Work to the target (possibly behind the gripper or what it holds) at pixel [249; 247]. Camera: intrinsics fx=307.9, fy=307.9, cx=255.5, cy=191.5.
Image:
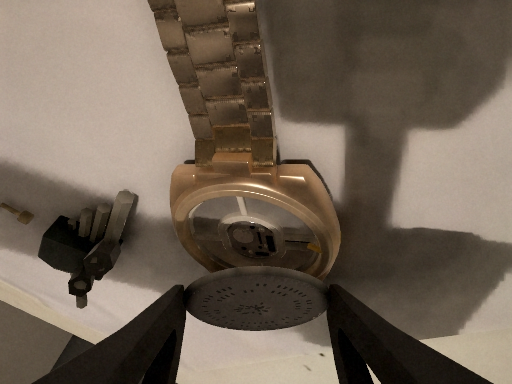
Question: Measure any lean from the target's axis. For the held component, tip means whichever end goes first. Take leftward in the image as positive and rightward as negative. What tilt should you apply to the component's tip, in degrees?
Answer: -13°
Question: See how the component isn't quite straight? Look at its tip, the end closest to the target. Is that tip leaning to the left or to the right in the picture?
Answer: Left
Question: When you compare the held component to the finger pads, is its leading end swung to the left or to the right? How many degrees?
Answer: Unclear from this view: probably between 25° left and 5° right. A closer look or another angle would help.
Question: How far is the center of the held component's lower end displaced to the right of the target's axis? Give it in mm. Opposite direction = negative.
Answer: 6.7
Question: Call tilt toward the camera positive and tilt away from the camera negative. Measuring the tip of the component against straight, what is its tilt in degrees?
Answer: +2°
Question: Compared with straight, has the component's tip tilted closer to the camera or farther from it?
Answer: Closer to the camera.
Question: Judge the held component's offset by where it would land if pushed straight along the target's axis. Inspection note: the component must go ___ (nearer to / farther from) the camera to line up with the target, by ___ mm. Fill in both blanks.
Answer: Nearer to, 22.2 mm
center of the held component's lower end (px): (256, 301)
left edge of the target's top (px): (173, 228)
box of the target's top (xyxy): [175, 189, 331, 289]
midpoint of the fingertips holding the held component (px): (256, 297)
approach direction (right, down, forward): [0.21, -0.68, 0.70]
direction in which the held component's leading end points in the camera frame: [-0.01, -0.74, 0.67]
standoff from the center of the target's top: 6.3 mm
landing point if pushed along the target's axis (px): (260, 285)
